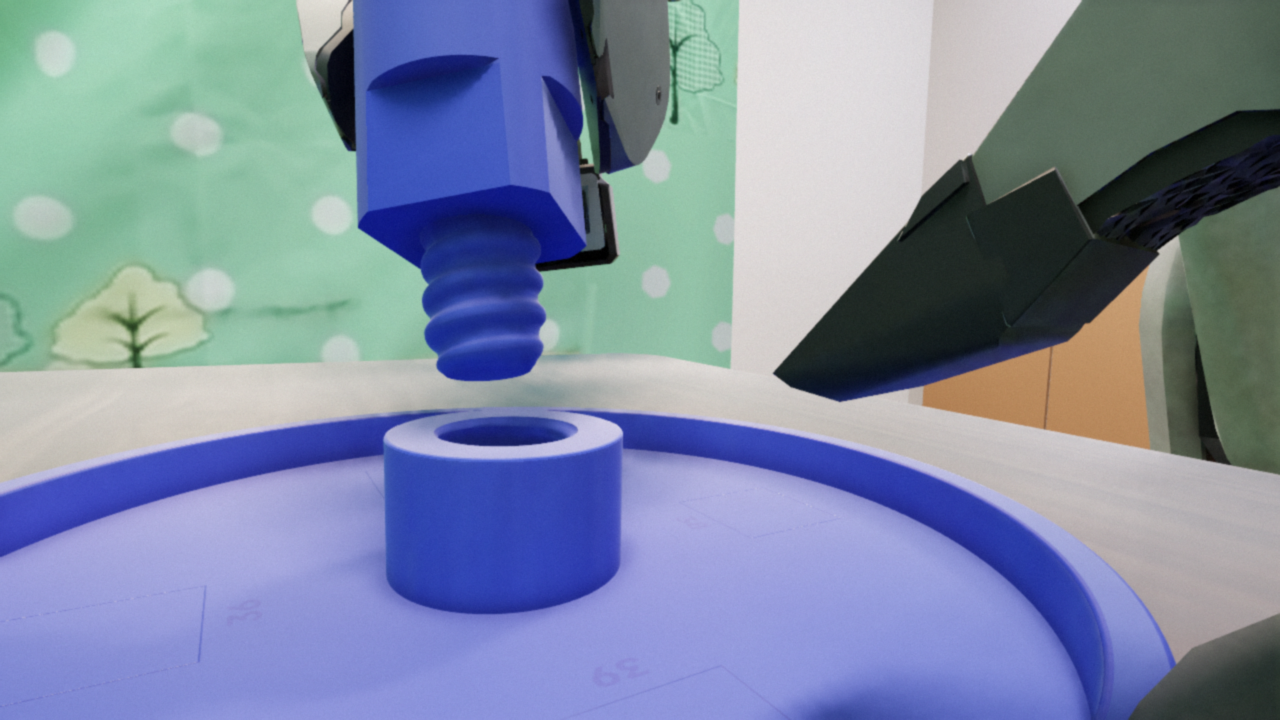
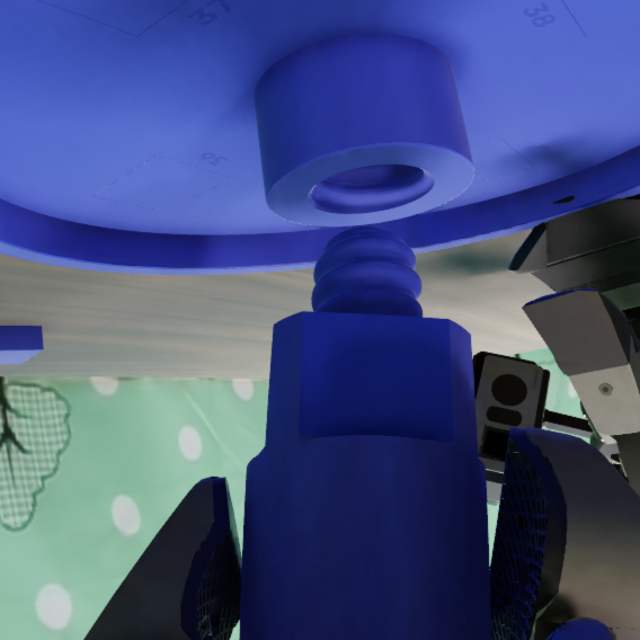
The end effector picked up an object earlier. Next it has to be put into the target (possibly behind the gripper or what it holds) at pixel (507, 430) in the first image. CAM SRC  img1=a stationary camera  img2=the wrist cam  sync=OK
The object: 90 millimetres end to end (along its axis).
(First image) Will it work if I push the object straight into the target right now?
No. Swing the object's tail end 3° right and 19° closer to the camera, pivoting on its leading end. Move the object 0.0036 m right and 0.0029 m farther from the camera. Then guide it straight in.

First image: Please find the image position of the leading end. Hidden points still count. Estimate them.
(488, 372)

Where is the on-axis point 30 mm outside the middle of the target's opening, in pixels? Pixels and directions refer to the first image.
(507, 268)

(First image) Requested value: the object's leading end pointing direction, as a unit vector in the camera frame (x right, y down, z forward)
[0.11, 0.97, -0.21]

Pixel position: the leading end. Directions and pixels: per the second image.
(366, 248)

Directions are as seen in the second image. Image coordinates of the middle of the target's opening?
(372, 191)

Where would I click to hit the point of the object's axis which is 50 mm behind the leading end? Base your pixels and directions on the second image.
(365, 479)

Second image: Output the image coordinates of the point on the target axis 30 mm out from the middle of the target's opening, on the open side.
(393, 329)

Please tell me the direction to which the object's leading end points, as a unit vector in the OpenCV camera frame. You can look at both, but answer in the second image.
[0.00, -0.96, 0.29]

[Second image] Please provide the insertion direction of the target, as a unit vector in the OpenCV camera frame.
[-0.14, -0.99, -0.02]

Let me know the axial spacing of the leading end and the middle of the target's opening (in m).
0.0114 m

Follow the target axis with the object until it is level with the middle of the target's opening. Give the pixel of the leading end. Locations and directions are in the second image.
(359, 199)

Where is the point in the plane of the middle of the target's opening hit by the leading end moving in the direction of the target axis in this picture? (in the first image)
(488, 434)

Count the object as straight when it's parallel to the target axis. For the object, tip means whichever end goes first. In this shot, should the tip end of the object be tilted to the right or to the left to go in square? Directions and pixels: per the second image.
It should be tilted to the left.

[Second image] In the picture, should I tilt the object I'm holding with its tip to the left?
Yes

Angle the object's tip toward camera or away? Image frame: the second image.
toward
